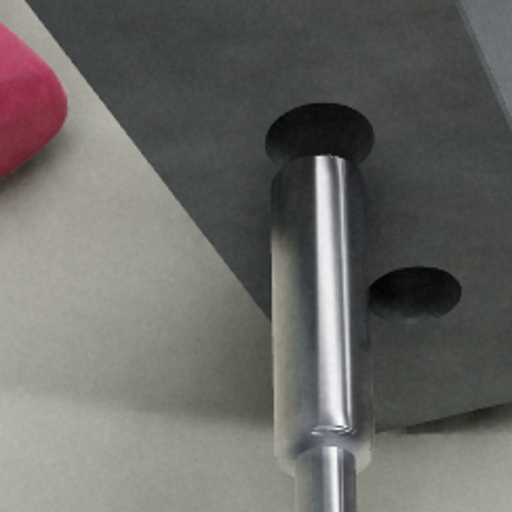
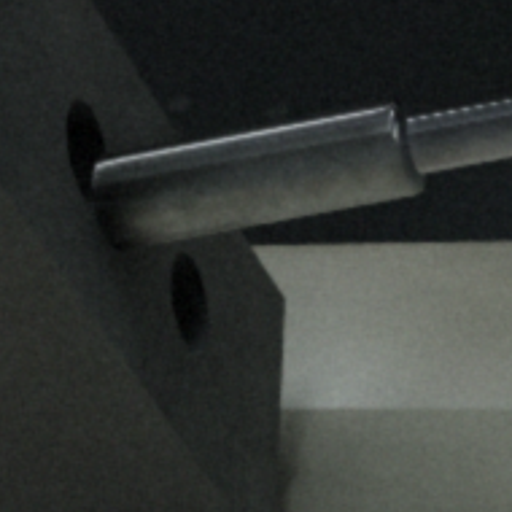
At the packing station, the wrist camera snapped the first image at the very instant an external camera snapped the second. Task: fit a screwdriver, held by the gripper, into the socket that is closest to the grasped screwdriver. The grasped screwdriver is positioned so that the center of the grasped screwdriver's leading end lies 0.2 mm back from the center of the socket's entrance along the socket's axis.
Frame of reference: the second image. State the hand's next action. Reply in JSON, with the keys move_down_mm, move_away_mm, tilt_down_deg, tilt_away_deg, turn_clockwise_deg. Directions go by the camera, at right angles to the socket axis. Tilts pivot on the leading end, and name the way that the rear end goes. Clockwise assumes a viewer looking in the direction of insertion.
{"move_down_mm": -5.6, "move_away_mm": -3.1, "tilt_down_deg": 1, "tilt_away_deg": -1, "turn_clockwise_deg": 0}
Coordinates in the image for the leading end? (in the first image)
(317, 184)
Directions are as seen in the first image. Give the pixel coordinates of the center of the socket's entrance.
(319, 141)
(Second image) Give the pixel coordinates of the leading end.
(108, 203)
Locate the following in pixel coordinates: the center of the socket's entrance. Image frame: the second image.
(87, 152)
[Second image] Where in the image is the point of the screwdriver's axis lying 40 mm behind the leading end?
(475, 133)
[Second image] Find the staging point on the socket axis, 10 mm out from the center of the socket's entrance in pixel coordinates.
(178, 136)
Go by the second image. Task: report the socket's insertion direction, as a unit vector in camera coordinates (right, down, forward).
[-0.94, 0.17, 0.29]
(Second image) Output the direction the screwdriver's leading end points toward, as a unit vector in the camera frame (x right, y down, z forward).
[-0.94, 0.18, 0.28]
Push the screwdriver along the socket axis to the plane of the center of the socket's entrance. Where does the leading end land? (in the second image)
(106, 203)
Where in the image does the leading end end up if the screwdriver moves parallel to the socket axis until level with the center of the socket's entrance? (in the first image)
(317, 182)
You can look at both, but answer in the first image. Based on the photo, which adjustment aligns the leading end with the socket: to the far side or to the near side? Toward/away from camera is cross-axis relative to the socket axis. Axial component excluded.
Near side
